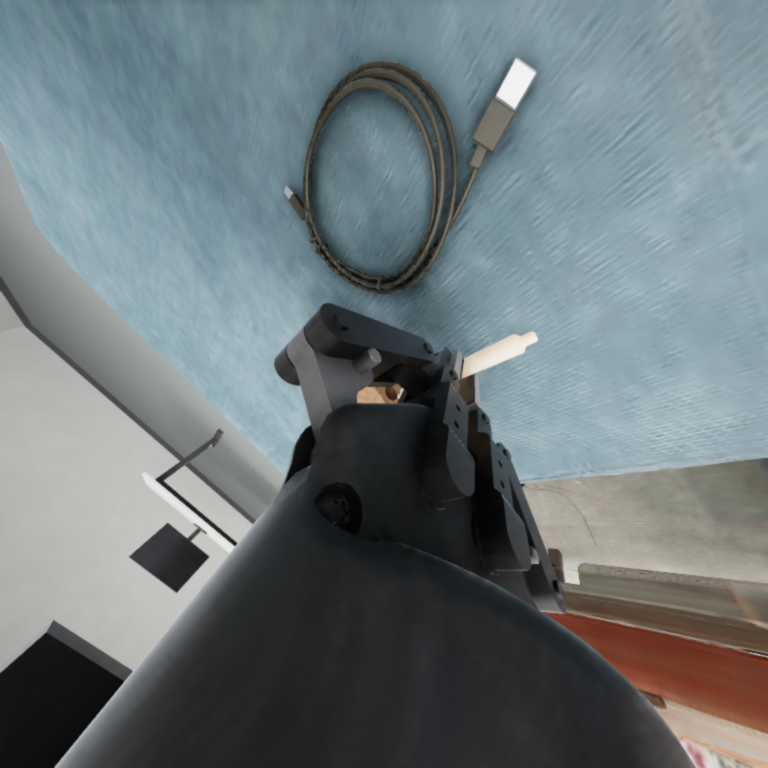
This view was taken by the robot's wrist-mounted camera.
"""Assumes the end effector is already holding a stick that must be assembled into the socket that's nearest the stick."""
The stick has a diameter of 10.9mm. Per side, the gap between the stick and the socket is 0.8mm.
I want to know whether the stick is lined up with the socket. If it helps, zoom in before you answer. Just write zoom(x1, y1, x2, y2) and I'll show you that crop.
zoom(350, 350, 450, 450)
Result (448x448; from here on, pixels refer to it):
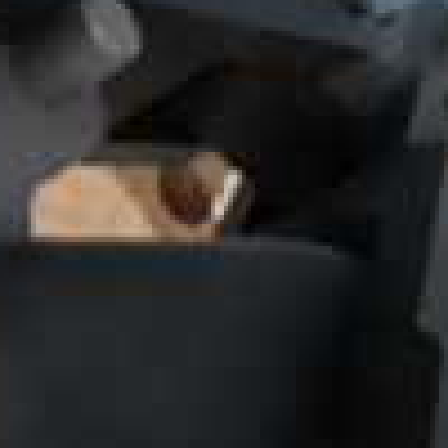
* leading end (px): x=220, y=212
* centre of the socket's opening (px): x=184, y=193
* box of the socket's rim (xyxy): [157, 160, 210, 227]
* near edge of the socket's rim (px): x=163, y=204
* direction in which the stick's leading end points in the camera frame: [-0.63, 0.35, 0.69]
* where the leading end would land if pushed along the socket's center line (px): x=209, y=217

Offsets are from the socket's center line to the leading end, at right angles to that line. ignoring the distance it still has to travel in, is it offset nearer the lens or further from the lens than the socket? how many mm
further from the lens, 3 mm

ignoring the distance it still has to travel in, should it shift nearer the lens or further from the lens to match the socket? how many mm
nearer the lens, 3 mm

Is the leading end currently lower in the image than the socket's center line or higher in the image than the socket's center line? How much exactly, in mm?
6 mm lower

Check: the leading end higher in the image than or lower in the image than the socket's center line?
lower

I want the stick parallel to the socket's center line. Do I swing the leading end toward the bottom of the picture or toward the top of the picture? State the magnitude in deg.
2° down
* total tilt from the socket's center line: 4°
